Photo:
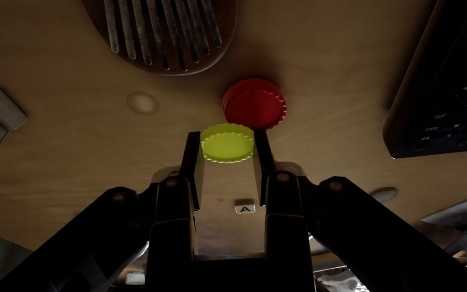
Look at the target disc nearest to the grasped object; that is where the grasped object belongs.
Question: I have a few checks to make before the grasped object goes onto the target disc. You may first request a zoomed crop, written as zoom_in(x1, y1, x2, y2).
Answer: zoom_in(130, 20, 300, 190)
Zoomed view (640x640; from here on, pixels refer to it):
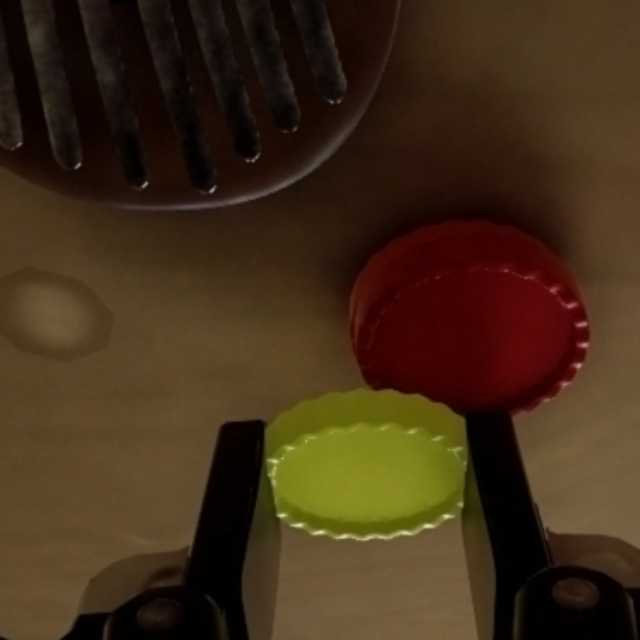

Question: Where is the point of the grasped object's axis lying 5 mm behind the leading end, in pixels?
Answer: [368, 481]

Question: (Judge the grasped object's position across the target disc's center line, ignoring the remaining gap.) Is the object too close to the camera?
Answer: No.

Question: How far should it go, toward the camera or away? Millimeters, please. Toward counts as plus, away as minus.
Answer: +14.3 mm

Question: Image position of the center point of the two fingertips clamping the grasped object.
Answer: [368, 469]

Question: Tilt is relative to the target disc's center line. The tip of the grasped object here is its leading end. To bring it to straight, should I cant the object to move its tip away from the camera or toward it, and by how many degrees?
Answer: Tip away from the camera, 6°

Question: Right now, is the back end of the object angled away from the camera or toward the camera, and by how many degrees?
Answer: Away from the camera, 6 degrees

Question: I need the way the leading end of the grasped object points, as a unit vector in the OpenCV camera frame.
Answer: [-0.04, -0.85, 0.52]

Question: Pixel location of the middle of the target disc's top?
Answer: [472, 351]

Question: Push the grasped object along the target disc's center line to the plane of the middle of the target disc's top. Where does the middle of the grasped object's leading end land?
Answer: [367, 425]

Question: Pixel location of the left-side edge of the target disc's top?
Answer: [355, 358]

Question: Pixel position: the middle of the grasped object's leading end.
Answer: [367, 452]

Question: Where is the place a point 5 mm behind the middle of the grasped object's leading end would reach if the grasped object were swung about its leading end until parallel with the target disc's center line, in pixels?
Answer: [367, 480]
